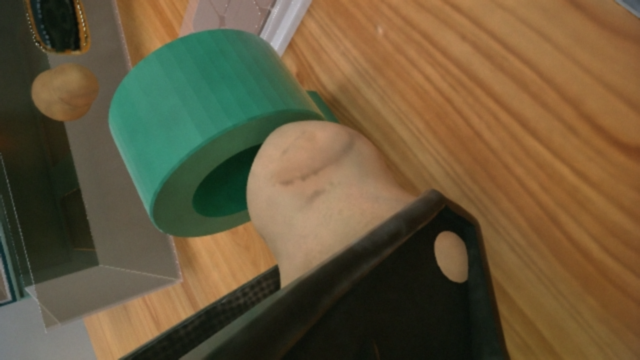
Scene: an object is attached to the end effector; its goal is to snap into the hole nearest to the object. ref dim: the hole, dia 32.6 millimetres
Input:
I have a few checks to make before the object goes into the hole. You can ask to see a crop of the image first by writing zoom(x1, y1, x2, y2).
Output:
zoom(160, 10, 480, 330)
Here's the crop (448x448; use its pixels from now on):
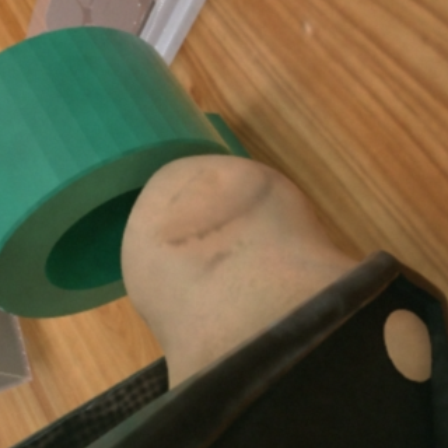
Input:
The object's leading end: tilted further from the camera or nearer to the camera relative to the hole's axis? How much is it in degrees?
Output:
Nearer, 1 deg
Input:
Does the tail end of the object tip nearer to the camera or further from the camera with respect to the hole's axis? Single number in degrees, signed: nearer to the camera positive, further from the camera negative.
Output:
-1
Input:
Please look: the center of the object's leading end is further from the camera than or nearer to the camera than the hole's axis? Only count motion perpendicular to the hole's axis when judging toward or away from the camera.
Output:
Nearer
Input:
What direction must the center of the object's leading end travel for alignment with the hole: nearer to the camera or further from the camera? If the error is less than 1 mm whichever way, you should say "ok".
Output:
Further
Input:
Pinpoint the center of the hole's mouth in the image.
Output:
(125, 239)
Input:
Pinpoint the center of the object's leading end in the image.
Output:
(168, 170)
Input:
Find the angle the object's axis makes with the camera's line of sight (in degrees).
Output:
61 deg
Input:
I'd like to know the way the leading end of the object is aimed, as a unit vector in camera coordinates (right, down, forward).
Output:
[-0.51, -0.79, 0.35]
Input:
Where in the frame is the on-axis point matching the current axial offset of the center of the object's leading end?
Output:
(128, 245)
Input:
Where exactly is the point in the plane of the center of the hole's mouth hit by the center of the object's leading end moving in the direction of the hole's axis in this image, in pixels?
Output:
(164, 164)
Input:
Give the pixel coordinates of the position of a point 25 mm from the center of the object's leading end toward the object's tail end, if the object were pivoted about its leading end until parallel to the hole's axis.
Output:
(247, 288)
